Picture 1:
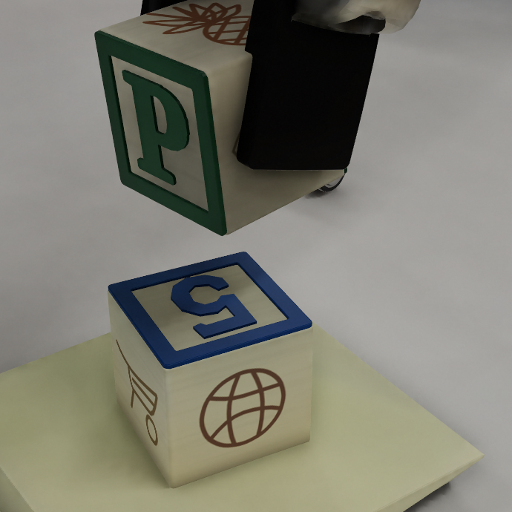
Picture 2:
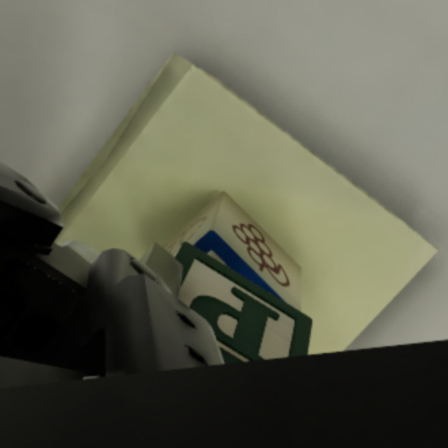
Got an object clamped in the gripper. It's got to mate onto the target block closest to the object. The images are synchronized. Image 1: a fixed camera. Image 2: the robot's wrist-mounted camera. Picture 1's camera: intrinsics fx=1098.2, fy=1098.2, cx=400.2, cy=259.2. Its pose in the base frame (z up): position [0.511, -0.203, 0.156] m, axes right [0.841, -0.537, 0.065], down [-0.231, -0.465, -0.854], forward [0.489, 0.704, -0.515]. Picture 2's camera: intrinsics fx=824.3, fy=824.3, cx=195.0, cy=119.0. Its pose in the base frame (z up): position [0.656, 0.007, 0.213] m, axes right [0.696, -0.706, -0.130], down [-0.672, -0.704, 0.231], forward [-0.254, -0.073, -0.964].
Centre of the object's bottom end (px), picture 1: (234, 179)
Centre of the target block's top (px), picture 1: (208, 303)
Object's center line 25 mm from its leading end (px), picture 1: (219, 50)
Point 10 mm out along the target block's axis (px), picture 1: (206, 258)
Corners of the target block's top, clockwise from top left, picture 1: (104, 285), (245, 249), (315, 322), (164, 367)
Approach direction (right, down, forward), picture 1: [-0.06, 0.85, 0.52]
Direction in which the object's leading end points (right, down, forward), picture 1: [0.02, 0.84, 0.54]
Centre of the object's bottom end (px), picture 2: (212, 333)
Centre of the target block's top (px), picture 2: (211, 314)
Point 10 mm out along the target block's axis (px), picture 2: (205, 335)
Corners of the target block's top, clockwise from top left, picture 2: (122, 310), (210, 228), (302, 318), (211, 395)
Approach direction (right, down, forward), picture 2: [0.13, -0.23, 0.96]
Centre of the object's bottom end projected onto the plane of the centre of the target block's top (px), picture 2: (223, 284)
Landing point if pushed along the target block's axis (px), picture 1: (236, 285)

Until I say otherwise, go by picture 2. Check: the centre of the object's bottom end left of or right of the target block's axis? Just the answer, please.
Right

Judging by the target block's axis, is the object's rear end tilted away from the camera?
Yes

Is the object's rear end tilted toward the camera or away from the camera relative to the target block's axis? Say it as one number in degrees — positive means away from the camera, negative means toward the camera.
3.4

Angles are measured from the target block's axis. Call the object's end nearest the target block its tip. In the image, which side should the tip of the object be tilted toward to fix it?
Left

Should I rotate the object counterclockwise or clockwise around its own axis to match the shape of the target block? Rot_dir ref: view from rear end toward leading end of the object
Clockwise

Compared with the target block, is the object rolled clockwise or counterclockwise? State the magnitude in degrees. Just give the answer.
Counterclockwise, 14.7°

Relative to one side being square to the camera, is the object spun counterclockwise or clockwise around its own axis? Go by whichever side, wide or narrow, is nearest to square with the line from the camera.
Clockwise

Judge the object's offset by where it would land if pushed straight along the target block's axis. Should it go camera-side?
No.
